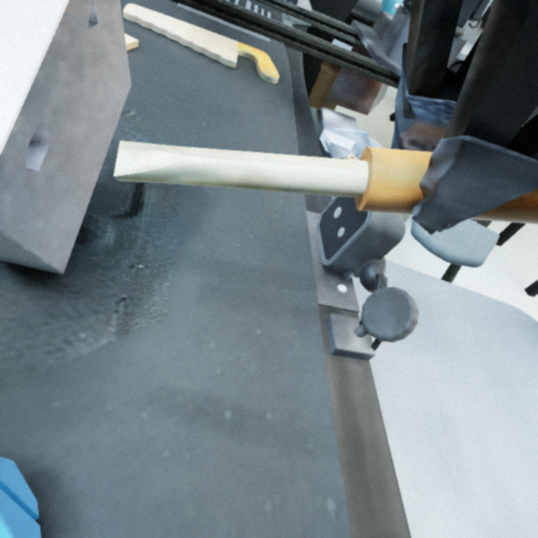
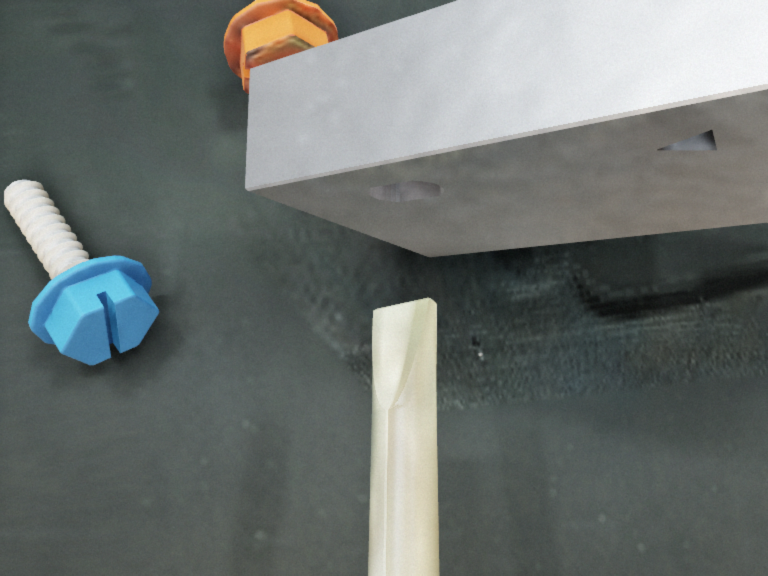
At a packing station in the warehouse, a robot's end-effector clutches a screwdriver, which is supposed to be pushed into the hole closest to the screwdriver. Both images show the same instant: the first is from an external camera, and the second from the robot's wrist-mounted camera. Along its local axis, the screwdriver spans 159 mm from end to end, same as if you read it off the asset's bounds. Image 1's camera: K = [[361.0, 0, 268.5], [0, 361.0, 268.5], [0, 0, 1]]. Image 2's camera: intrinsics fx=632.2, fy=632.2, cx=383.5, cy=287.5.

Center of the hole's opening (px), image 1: [38, 149]
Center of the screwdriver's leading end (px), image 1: [117, 160]
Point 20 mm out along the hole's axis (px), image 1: [106, 169]
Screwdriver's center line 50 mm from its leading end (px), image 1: [279, 173]
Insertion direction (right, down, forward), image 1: [-0.94, -0.25, -0.21]
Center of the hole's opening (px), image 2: [405, 191]
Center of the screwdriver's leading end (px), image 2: [404, 305]
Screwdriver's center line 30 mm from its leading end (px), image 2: [403, 469]
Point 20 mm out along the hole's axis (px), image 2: [405, 290]
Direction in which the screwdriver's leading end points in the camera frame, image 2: [0.02, -0.92, 0.40]
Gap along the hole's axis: 23.4 mm
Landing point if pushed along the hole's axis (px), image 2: [405, 184]
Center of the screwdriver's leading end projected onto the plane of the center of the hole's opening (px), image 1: [35, 135]
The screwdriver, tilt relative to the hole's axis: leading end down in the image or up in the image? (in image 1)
Down
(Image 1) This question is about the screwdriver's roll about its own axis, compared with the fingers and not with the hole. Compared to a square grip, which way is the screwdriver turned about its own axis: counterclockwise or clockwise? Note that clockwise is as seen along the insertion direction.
Counterclockwise
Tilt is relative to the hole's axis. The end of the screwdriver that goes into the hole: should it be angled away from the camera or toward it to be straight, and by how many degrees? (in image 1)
Toward the camera, 9°
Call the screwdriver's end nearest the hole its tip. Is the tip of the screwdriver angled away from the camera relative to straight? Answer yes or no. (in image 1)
yes
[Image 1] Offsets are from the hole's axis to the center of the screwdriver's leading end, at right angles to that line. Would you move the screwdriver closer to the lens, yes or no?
No
